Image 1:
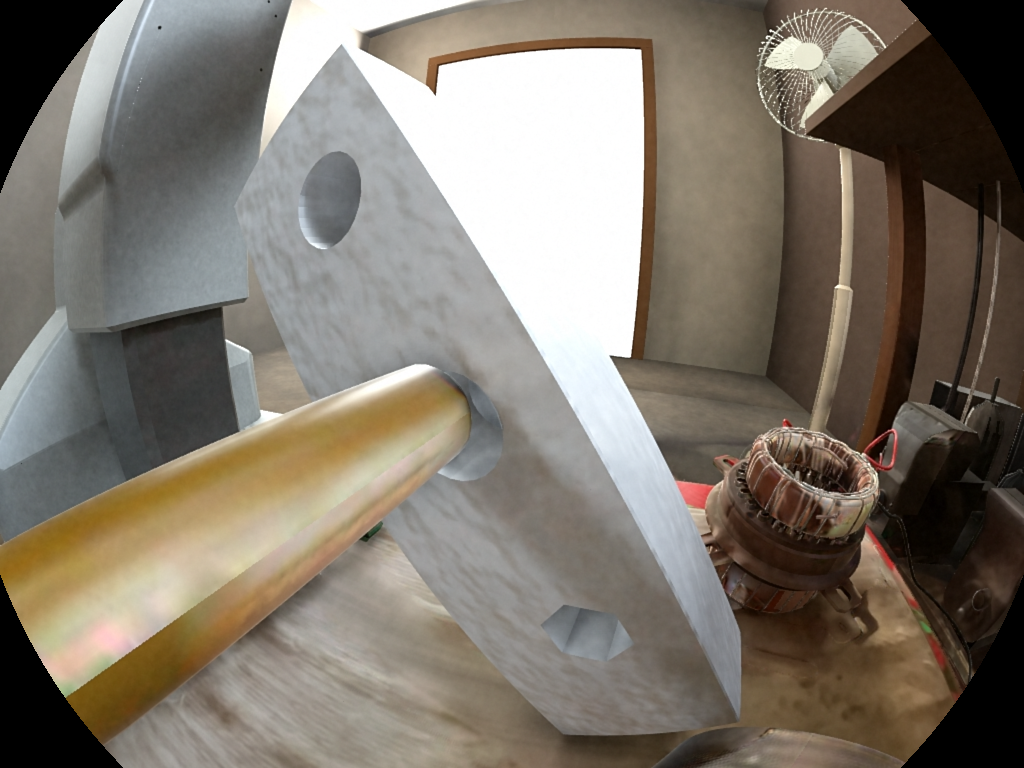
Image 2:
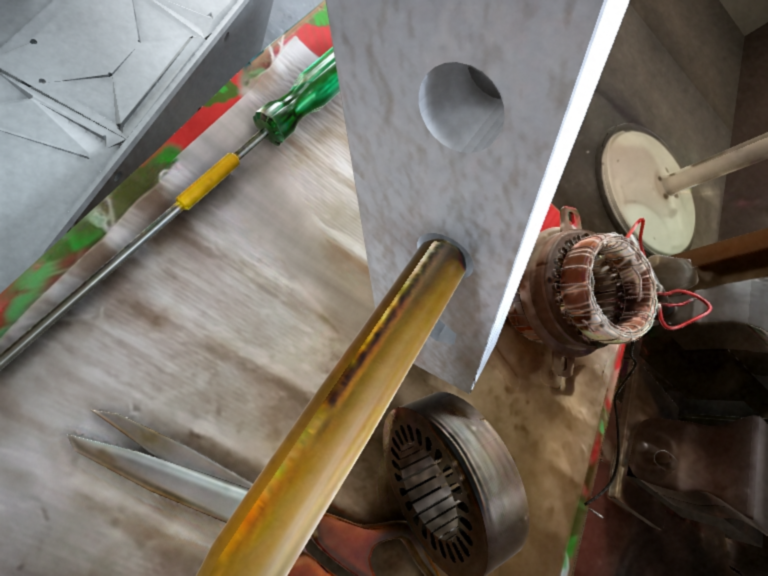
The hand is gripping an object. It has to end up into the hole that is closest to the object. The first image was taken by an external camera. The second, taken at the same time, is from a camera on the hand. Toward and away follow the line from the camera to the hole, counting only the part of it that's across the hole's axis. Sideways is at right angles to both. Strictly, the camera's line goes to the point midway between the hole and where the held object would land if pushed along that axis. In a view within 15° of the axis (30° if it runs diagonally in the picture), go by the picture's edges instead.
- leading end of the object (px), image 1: [435, 408]
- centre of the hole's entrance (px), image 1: [448, 428]
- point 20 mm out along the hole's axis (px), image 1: [389, 467]
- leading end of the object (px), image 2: [445, 254]
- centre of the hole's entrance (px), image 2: [444, 256]
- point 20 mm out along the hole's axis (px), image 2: [420, 291]
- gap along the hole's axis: 2.3 mm
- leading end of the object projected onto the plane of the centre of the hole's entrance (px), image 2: [448, 250]
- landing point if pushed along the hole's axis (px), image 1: [441, 405]
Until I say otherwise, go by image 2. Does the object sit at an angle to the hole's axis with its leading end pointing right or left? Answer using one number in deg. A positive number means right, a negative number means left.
0
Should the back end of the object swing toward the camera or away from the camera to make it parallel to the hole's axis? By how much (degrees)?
0 degrees
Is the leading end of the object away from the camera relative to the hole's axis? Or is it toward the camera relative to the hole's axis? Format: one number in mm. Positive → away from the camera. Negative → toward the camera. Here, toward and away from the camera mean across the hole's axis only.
-5.2
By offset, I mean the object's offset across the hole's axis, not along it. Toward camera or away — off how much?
5.2 mm toward the camera.
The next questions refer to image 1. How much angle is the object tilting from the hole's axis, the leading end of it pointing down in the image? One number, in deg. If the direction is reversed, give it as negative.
0
